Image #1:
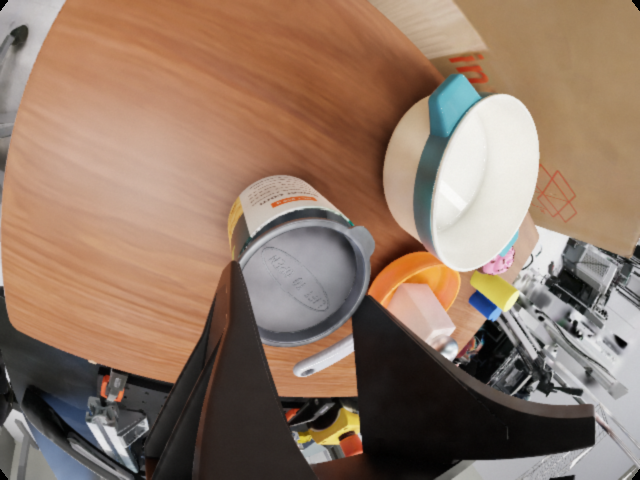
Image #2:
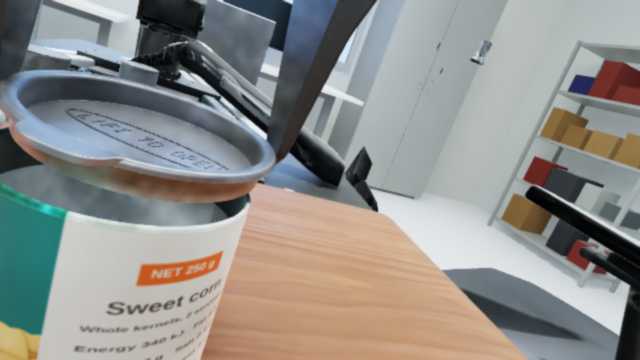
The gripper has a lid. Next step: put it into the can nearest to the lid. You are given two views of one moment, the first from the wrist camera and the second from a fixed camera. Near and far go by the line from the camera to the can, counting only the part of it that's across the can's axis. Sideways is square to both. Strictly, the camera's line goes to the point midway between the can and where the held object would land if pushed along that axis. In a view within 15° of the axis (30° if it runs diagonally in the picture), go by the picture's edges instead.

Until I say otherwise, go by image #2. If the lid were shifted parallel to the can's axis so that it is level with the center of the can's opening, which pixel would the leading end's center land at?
[144, 165]
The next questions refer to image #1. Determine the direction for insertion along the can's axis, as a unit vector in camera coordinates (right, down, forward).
[-0.36, -0.44, 0.82]
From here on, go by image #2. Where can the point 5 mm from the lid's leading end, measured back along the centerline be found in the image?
[153, 129]
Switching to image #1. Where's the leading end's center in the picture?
[298, 282]
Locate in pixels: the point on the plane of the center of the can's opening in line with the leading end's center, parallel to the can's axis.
[295, 275]
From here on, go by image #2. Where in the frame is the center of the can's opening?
[132, 167]
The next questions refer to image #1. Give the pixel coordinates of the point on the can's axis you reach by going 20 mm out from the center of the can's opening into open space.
[318, 297]
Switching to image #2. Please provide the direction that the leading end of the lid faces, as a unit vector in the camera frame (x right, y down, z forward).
[-0.36, 0.88, 0.30]
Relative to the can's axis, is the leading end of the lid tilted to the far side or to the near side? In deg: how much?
3.4° to the far side
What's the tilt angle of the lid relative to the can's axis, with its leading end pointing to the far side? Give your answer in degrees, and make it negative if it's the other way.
3.4
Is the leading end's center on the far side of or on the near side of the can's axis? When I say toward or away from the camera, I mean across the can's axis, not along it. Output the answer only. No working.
far side
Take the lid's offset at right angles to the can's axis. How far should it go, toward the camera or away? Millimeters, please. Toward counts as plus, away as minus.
+3 mm
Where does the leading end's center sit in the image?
[148, 146]
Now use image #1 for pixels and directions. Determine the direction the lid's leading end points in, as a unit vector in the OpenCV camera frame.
[-0.38, -0.39, 0.84]
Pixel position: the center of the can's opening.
[303, 271]
